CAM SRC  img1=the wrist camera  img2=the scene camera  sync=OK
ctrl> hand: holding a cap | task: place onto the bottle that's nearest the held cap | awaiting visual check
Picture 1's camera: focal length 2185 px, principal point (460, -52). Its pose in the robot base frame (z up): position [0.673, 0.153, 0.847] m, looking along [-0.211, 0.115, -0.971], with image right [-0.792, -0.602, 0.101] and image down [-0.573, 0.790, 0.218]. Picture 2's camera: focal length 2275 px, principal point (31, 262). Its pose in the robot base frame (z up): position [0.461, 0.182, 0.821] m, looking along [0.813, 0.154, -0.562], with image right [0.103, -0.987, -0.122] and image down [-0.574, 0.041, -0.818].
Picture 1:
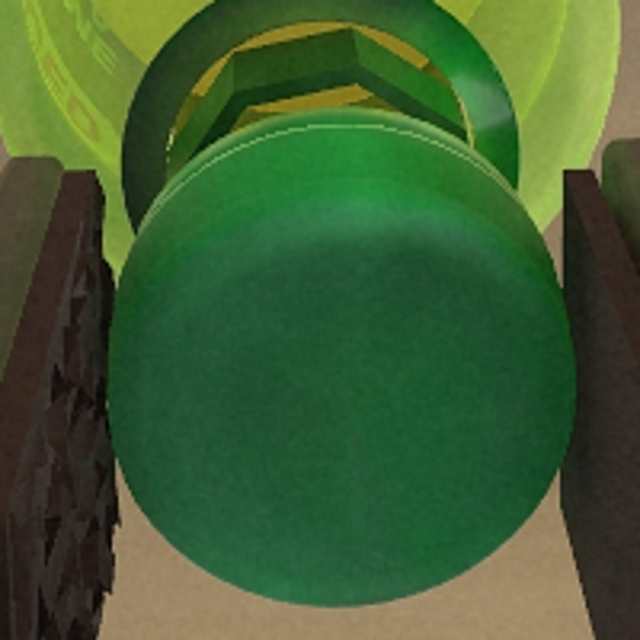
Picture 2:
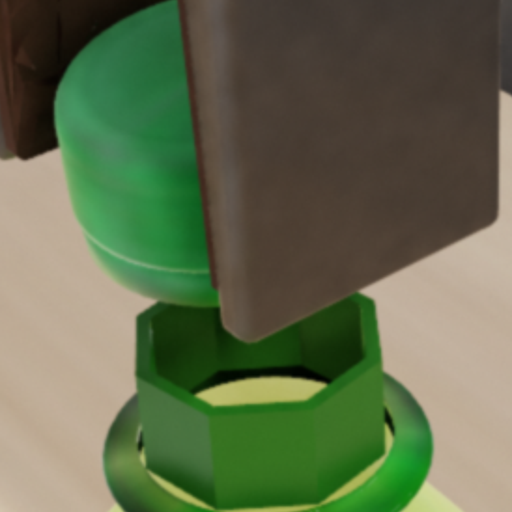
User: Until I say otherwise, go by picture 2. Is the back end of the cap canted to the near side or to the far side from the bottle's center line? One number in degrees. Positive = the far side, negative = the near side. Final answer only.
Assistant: -2.4
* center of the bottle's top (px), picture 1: (328, 222)
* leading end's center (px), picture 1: (336, 303)
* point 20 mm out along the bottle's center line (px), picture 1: (341, 325)
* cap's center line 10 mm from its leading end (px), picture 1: (342, 375)
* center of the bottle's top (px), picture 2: (256, 336)
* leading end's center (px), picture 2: (241, 206)
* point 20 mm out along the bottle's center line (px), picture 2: (241, 159)
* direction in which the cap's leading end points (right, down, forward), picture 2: [0.21, 0.78, 0.59]
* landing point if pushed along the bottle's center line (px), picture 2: (252, 337)
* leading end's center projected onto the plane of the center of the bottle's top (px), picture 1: (327, 227)
